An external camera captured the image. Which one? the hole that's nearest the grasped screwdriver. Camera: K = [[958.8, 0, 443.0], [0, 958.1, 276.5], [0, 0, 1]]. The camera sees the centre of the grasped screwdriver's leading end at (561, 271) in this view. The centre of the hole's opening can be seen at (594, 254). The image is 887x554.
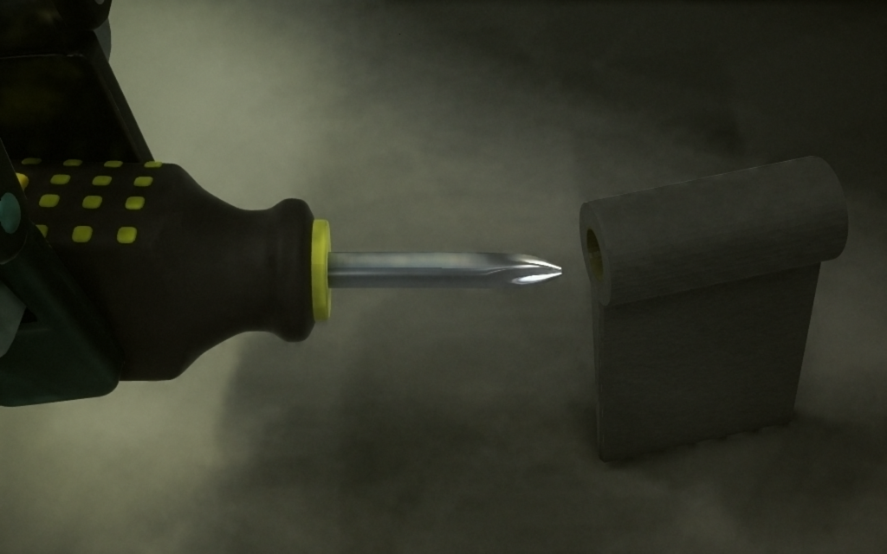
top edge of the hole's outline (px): (589, 228)
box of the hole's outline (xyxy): [586, 228, 602, 279]
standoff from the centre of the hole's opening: 6.1 mm
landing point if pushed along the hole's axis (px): (595, 264)

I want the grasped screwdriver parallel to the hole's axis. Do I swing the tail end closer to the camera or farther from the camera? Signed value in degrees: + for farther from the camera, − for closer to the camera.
0

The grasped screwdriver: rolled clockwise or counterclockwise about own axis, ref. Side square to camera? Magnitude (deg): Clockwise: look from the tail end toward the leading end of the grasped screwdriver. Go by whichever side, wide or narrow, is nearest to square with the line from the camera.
clockwise, 27°

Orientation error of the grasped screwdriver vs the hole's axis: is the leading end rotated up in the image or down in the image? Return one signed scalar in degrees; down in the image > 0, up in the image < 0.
+12

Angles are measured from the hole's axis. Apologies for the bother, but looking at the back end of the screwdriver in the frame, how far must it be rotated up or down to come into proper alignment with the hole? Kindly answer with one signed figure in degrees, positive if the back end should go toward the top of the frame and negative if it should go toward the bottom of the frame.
-12°

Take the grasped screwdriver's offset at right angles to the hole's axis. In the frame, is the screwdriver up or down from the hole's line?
It's down from the line in the frame.

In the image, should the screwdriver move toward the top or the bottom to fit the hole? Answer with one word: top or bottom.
top

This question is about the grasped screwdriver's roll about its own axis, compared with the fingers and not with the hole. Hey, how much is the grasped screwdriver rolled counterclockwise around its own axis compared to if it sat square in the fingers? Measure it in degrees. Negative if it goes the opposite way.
+24
